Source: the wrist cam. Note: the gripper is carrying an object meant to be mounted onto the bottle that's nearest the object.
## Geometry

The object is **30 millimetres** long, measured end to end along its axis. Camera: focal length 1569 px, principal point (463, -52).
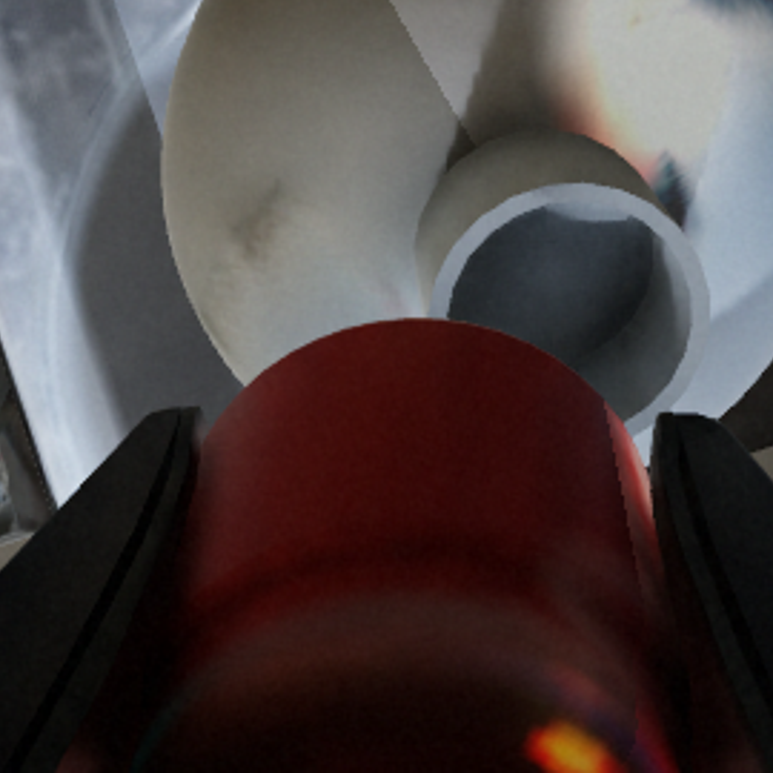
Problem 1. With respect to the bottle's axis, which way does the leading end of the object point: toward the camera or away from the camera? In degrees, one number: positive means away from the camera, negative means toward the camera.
-3
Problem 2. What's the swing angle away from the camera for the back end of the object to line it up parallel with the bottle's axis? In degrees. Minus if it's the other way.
-3
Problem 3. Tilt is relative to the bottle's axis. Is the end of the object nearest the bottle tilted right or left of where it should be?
right
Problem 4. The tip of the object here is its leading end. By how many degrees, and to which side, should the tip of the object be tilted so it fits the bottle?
6° to the left
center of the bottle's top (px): (570, 321)
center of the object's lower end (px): (419, 520)
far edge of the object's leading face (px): (480, 713)
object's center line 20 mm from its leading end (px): (412, 761)
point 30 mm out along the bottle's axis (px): (654, 511)
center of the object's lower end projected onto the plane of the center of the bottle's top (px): (394, 344)
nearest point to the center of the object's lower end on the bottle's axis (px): (644, 488)
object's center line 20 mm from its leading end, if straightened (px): (449, 730)
